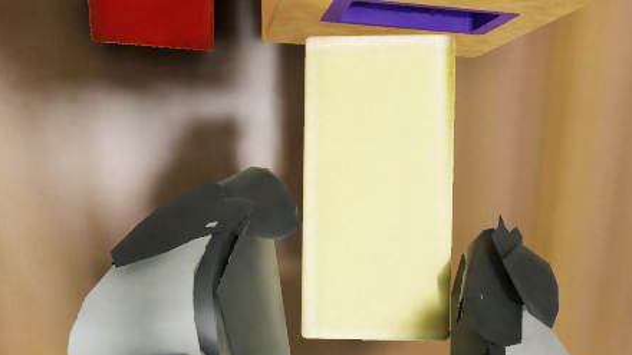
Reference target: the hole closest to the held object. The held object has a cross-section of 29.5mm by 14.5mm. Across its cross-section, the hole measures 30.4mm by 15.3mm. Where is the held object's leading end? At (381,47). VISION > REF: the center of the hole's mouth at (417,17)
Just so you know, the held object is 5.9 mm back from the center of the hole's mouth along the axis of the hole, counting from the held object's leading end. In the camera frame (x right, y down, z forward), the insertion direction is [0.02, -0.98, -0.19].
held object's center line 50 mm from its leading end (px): (377,290)
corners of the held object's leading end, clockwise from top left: (304,34), (456,32), (452,60), (316,61)
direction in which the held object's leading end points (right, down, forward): [0.02, -1.00, -0.03]
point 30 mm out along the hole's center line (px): (411,168)
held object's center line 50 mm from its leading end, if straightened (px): (375,287)
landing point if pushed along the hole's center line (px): (382,17)
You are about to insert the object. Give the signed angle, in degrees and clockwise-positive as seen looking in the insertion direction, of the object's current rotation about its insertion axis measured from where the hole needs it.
-19°
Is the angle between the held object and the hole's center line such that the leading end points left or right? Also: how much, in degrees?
left, 1 degree
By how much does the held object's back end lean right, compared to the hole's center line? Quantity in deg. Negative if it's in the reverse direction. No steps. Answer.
1
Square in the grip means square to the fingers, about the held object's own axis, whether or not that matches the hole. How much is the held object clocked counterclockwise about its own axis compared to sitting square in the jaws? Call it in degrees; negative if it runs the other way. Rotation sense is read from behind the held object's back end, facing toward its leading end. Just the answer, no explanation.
3
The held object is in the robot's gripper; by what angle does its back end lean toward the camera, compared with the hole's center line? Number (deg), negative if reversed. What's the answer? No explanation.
9
